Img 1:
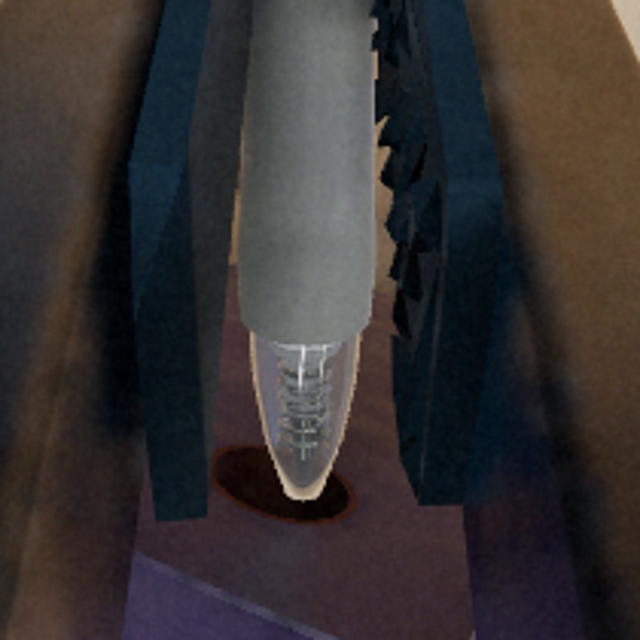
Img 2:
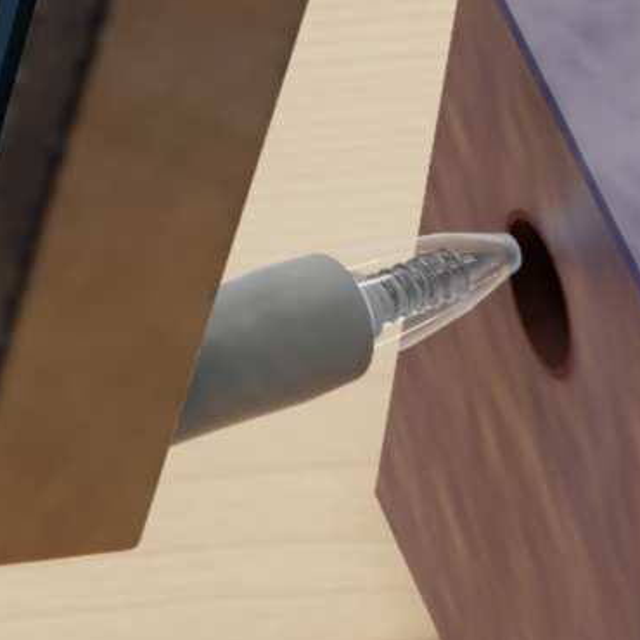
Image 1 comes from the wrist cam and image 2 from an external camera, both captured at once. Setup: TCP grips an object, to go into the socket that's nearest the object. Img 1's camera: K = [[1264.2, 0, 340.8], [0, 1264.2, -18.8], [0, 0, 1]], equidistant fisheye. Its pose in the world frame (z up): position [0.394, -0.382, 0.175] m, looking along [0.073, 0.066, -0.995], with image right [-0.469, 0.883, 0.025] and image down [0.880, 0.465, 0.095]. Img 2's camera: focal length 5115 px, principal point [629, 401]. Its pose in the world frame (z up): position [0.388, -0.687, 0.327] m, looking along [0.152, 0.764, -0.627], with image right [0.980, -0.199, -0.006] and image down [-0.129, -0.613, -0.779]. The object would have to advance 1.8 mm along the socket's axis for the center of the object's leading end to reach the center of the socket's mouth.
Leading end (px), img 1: [303, 490]
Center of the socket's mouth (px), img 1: [281, 482]
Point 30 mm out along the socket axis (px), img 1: [369, 182]
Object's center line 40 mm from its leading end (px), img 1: [307, 56]
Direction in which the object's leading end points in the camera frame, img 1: [-0.02, 0.98, 0.20]
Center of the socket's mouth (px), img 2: [538, 294]
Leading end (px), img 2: [509, 251]
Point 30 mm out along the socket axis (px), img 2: [196, 388]
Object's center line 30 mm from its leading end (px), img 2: [208, 363]
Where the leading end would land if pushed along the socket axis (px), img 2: [529, 246]
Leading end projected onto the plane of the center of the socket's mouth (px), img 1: [298, 506]
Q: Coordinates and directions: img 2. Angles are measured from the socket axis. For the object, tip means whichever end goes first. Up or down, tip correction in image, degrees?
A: Down 4°
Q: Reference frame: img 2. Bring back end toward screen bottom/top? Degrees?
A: Toward screen top, 4°
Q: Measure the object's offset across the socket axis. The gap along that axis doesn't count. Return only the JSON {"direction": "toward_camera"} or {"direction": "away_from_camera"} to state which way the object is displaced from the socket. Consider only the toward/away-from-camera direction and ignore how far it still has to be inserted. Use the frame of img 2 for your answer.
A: {"direction": "toward_camera"}
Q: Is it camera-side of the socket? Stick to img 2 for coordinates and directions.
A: Yes.
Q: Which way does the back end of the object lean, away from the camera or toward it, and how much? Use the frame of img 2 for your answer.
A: Toward the camera, 15 degrees.
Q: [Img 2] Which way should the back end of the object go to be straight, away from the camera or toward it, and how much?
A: Away from the camera, 15 degrees.
